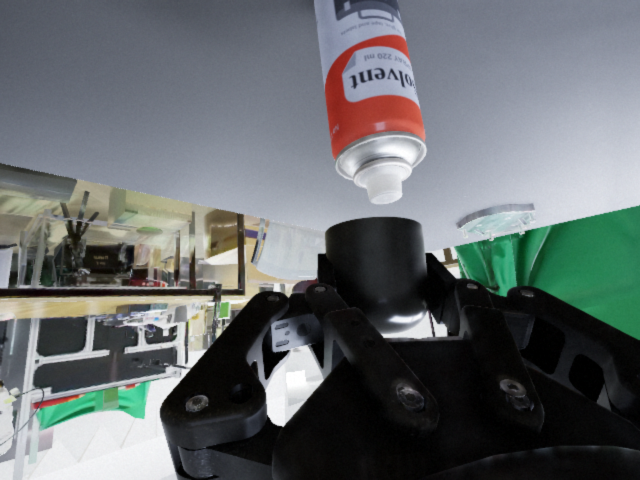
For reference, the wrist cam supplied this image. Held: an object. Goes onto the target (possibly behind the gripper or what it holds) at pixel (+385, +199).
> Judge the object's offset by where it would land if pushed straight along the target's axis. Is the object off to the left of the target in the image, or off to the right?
It's off to the left.
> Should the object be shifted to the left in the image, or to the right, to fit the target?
It should be shifted to the right.
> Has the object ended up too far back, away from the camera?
Yes
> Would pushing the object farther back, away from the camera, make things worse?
Yes
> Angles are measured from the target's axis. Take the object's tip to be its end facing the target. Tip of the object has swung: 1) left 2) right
2
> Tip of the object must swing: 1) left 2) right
1
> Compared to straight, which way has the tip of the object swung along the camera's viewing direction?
Away from the camera
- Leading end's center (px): [372, 232]
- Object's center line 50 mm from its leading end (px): [378, 327]
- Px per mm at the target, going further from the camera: 0.6
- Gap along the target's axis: 16.6 mm
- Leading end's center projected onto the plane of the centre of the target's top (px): [368, 203]
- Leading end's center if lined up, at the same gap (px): [390, 228]
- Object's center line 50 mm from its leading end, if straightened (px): [386, 327]
